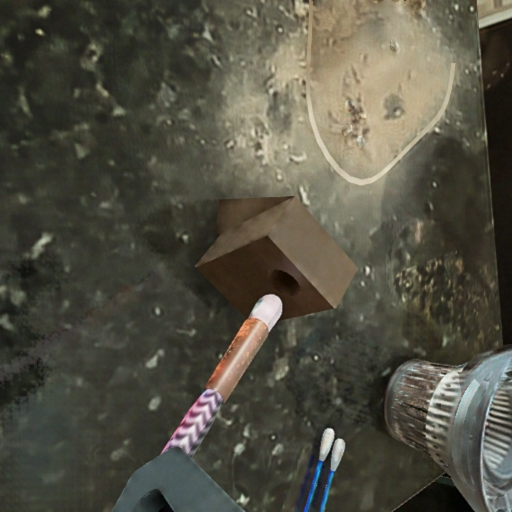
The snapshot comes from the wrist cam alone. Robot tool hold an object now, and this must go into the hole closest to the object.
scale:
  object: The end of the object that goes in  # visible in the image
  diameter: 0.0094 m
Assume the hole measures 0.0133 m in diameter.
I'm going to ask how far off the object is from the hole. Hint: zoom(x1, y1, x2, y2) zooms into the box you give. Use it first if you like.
zoom(200, 250, 330, 380)
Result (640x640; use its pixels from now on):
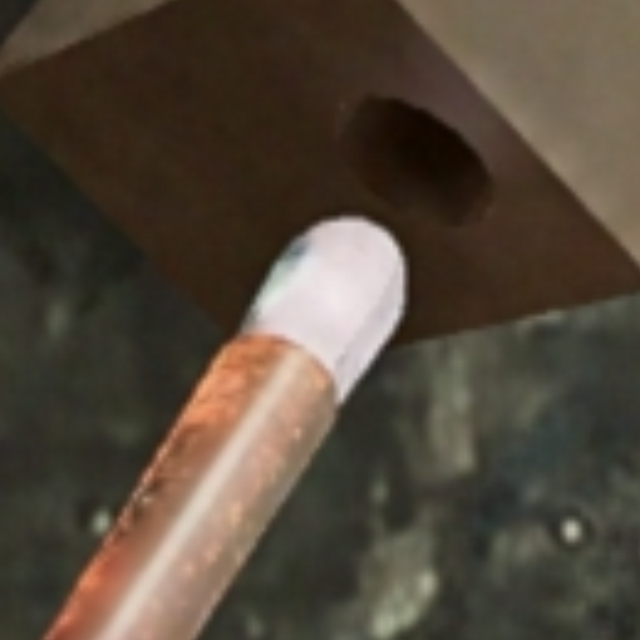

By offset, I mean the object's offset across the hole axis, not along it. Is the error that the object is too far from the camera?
Yes

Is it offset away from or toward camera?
Away

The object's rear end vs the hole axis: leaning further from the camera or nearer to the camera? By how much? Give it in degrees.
Nearer, 11°

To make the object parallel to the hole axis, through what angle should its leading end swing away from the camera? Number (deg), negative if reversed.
-11

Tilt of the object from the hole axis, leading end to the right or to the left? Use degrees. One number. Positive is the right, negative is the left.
-1
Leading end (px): (371, 237)
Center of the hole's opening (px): (413, 162)
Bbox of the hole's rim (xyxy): [333, 96, 494, 225]
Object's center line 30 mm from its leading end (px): (189, 526)
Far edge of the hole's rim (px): (386, 203)
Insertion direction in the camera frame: [0.49, -0.67, 0.55]
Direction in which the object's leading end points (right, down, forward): [0.42, -0.58, 0.70]
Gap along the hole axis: 5 mm
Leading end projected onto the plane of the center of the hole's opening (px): (401, 191)
